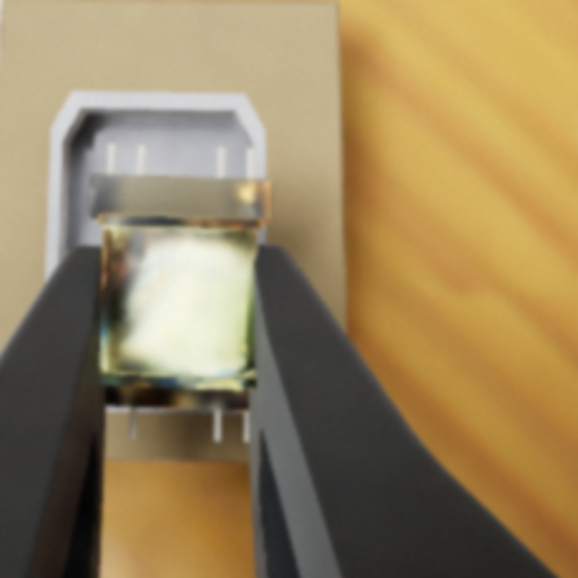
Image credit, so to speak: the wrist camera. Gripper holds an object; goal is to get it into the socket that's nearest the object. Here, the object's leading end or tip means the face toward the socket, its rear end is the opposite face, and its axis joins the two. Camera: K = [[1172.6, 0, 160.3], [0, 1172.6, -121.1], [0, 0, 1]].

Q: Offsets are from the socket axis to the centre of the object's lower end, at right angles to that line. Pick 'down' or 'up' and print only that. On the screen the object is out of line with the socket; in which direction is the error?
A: down
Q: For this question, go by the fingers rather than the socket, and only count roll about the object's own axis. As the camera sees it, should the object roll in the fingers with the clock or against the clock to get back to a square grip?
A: against the clock
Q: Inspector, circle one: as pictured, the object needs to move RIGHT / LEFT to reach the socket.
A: Left
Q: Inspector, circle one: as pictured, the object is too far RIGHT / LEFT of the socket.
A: Right
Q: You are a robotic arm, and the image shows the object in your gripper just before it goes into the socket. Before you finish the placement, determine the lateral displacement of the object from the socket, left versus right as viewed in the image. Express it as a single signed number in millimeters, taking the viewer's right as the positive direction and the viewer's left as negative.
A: +2.6 mm
